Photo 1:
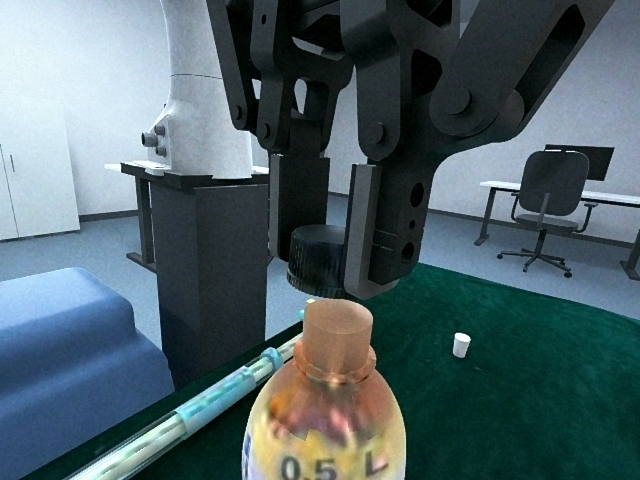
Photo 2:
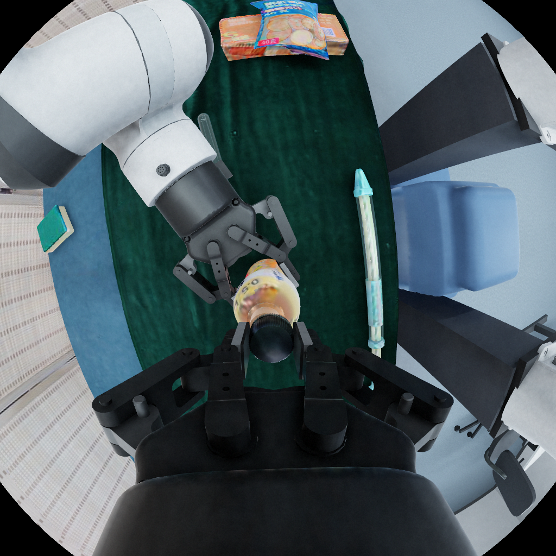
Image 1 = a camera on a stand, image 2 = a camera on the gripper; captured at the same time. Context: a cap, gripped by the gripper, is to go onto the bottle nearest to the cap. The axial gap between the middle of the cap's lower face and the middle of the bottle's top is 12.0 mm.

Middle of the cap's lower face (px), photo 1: (329, 280)
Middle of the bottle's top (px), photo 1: (338, 314)
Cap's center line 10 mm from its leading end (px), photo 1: (332, 253)
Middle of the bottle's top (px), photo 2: (265, 328)
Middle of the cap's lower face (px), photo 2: (271, 333)
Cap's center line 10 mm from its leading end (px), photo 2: (271, 339)
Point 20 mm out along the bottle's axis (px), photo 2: (265, 340)
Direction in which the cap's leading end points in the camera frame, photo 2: [-0.04, -0.22, 0.97]
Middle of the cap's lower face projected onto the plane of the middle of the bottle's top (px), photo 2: (271, 326)
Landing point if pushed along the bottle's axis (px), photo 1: (326, 311)
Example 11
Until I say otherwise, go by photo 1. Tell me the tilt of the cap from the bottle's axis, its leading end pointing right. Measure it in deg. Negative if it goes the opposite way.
-1
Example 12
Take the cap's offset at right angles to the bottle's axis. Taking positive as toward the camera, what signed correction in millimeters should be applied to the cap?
+1.2 mm
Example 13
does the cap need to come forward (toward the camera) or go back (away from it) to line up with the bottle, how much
forward, 1.2 mm
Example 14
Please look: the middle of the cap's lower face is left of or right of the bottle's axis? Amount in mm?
4.2 mm left
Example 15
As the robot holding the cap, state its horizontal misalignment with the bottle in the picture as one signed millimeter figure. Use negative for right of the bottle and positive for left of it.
+4.2 mm
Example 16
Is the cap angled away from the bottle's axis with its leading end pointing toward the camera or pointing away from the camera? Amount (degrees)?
2° toward
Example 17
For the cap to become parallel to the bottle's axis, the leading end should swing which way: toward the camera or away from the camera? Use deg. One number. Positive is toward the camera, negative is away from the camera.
-2
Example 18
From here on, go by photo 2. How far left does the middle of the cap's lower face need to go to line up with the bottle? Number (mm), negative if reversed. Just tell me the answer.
3.9
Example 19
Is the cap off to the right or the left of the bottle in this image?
The right
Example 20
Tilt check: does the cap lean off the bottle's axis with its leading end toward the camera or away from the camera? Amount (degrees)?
2° toward
